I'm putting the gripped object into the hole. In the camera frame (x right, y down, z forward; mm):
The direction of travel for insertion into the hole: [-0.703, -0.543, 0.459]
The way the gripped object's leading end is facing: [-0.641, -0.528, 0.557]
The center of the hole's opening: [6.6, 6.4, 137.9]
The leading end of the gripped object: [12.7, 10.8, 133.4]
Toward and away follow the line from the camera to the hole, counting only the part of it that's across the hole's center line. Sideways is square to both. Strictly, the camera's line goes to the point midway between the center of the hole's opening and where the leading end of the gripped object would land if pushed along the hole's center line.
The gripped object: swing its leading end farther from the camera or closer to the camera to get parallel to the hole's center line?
Closer

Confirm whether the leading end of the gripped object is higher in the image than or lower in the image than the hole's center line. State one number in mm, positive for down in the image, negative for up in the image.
-0.2

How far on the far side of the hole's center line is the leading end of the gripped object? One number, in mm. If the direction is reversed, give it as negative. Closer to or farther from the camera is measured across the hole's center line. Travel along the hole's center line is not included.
-0.5
